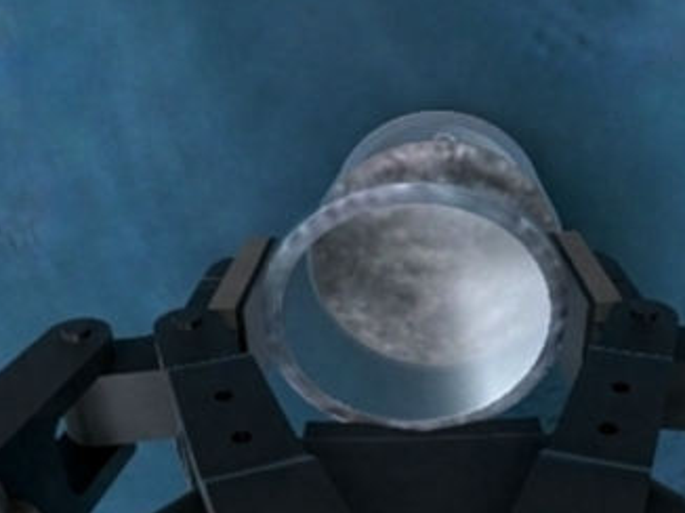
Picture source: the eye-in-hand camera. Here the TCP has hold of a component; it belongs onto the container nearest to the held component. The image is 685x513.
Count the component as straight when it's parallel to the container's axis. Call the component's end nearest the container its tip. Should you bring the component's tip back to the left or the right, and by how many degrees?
The right, 3.8°
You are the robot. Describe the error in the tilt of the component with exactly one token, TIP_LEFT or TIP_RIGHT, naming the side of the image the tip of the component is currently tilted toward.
TIP_LEFT
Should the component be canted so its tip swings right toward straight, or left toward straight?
Right
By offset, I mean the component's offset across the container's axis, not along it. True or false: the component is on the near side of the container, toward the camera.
False
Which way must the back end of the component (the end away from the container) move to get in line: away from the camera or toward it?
Toward it
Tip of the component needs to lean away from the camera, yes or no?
Yes
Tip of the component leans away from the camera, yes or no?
No
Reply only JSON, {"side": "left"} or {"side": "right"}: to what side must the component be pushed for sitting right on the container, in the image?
{"side": "right"}
